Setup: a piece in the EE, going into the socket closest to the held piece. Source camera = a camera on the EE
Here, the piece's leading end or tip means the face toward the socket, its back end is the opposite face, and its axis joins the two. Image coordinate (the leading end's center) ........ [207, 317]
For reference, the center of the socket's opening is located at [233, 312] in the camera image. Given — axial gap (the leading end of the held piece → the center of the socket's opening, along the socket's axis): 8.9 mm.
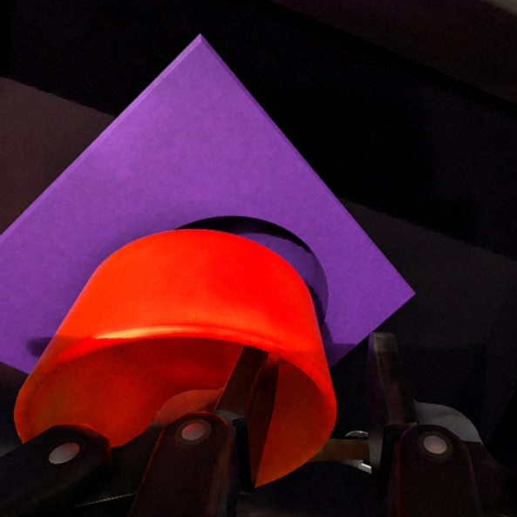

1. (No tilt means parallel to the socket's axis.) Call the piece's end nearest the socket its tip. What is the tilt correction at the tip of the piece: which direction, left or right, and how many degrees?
Left, 9°

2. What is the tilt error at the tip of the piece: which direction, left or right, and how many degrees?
Right, 9°

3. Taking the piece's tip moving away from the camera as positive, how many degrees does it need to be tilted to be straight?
10°

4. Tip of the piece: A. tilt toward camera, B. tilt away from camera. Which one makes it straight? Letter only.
B

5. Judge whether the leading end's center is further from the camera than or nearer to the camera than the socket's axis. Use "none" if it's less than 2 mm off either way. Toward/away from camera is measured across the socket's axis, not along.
nearer

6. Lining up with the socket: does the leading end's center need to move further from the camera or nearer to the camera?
further

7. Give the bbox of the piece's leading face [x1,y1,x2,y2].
[89, 226, 311, 382]

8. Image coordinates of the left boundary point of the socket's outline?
[122, 329]

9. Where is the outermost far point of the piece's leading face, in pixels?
[221, 381]

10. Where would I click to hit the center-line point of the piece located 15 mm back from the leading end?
[201, 360]

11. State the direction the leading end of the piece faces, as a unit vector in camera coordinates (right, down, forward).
[-0.15, -0.63, 0.76]

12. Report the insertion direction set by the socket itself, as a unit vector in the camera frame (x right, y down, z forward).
[-0.32, -0.47, 0.83]

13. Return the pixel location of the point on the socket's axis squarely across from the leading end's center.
[236, 328]

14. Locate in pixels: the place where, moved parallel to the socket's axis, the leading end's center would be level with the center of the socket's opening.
[205, 300]

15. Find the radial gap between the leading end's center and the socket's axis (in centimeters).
0.9
